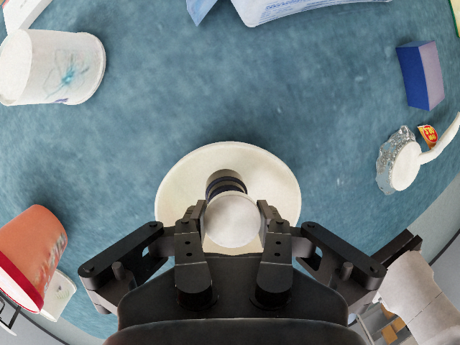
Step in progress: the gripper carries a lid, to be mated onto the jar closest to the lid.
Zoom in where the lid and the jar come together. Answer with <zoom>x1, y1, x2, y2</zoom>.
<zoom>180, 150, 290, 260</zoom>
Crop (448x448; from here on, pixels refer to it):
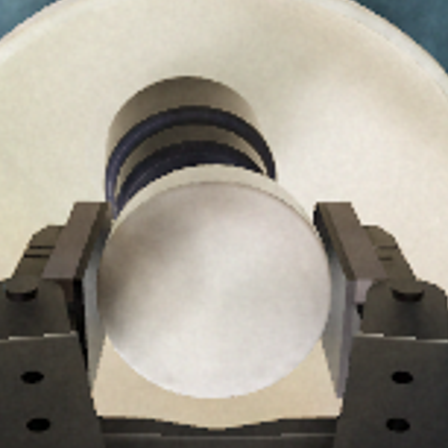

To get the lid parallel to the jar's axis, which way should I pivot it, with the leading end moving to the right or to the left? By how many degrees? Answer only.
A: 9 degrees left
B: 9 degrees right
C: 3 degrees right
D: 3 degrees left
D

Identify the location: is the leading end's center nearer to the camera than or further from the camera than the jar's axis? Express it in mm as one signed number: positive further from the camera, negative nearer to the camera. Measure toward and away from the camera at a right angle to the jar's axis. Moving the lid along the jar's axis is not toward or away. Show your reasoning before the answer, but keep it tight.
Leading end at [213, 270], jar at [196, 216]
Gap along the axis ≈ 28.4 mm
Pushed straight on, it lands at [199, 192]
Its miss has a component of 23.0 px nearer to the camera
Scale that way ≈ 3.98 px/mm
Offset = 23.0 / 3.98 = 5.8 mm
Final answer: -5.8

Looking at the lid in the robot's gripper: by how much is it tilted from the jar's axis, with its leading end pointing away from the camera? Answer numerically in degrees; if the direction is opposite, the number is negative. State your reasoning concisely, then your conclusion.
If it were straight, the lid would be seen about 37° from end-on
It's seen about 21° from end-on
Its rear end leans 37 - 21 = 16° nearer to the camera, so its leading end points further from the camera
Final answer: 16

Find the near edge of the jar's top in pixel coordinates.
[183, 146]

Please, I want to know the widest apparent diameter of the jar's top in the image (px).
157

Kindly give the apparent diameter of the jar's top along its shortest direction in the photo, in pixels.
131

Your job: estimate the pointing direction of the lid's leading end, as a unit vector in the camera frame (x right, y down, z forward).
[0.00, -0.14, 0.99]

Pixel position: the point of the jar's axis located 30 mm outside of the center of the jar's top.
[211, 301]

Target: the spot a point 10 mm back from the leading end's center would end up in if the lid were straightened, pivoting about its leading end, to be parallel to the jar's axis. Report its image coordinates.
[220, 304]
